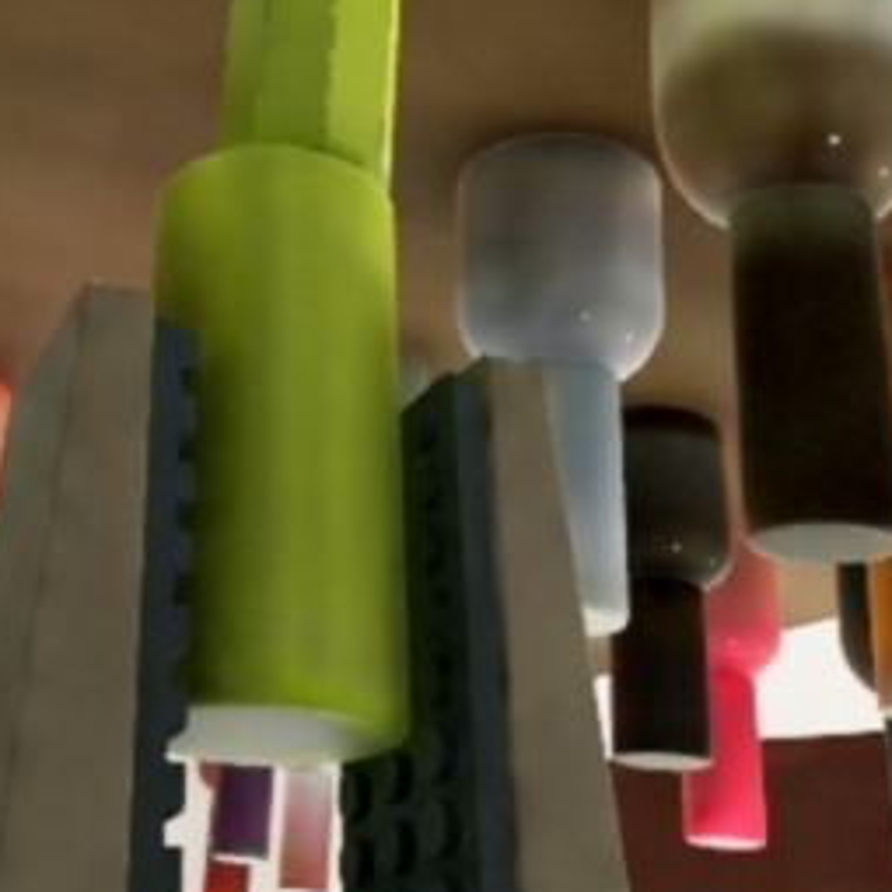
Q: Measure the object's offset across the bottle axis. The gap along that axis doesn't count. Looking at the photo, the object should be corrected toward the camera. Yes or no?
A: No
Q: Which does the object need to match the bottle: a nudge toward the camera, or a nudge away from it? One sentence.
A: It needs a nudge away from the camera.
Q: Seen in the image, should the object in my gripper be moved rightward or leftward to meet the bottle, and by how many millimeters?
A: Rightward, 2 mm
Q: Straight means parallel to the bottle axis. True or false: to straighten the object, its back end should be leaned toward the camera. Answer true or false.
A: false
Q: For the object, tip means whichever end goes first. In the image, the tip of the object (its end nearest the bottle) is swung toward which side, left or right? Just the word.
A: left
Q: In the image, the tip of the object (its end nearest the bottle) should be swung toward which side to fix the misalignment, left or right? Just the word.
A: right
